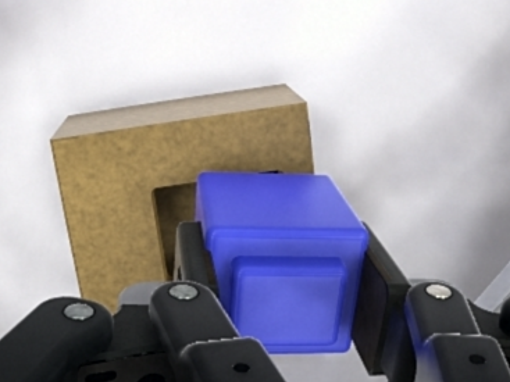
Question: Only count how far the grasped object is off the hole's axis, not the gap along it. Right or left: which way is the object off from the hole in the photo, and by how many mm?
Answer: Right, 10.0 mm
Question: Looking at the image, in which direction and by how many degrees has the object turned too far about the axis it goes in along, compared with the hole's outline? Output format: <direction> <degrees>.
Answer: clockwise 10.2
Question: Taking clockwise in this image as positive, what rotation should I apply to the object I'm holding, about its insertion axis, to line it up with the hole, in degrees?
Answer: -10.2°
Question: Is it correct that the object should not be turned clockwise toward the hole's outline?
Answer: Yes
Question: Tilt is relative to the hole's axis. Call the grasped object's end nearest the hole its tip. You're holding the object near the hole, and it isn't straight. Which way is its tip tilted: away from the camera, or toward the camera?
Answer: toward
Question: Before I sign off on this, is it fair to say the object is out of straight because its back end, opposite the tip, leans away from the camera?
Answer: Yes
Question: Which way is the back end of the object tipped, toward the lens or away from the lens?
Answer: Away from the lens
